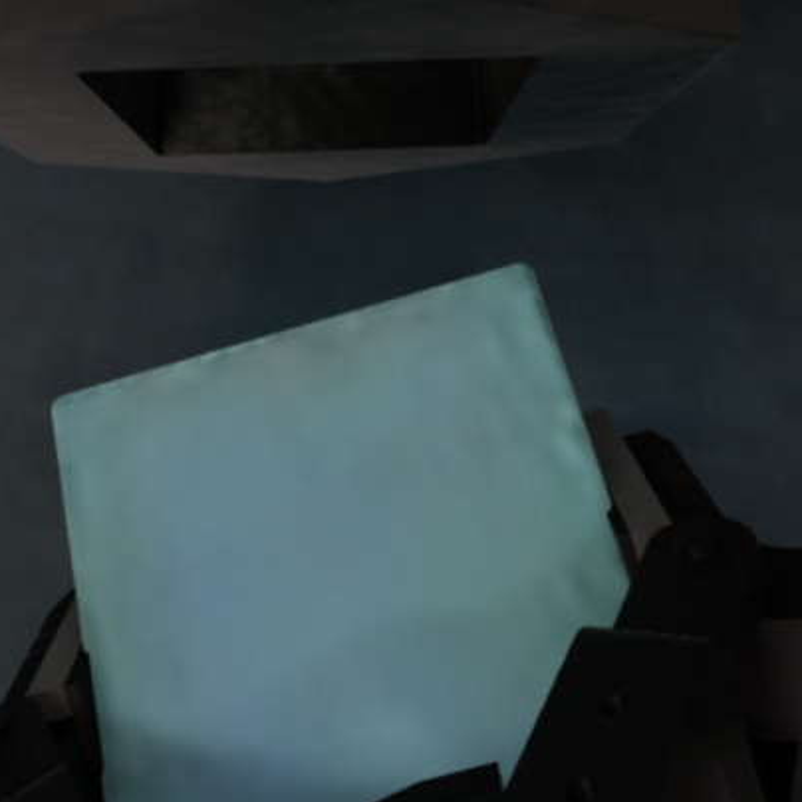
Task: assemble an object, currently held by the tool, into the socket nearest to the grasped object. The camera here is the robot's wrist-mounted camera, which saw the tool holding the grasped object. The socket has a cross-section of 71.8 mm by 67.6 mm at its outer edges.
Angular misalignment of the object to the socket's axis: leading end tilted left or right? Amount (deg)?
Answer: Left, 12.6°
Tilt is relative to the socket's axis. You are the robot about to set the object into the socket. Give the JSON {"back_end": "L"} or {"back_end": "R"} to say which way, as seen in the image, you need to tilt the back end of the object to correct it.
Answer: {"back_end": "L"}
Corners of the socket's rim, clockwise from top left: (73, 72), (541, 55), (485, 145), (158, 156)
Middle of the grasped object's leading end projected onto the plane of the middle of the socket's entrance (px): (318, 110)
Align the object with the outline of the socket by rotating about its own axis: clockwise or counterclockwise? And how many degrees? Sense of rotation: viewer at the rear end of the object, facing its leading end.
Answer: Clockwise, 7.3°
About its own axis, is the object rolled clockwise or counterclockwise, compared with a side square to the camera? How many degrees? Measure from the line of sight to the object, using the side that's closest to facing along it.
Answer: Counterclockwise, 8.2°
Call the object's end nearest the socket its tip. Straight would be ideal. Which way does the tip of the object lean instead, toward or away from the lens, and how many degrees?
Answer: Away from the lens, 8.9°
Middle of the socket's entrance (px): (315, 115)
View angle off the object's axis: 81.5°
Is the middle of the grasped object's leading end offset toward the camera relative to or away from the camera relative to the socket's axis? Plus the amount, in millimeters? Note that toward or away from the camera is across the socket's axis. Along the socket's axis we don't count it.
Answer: Toward, 3.9 mm
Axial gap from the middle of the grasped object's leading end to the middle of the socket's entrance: 43.2 mm
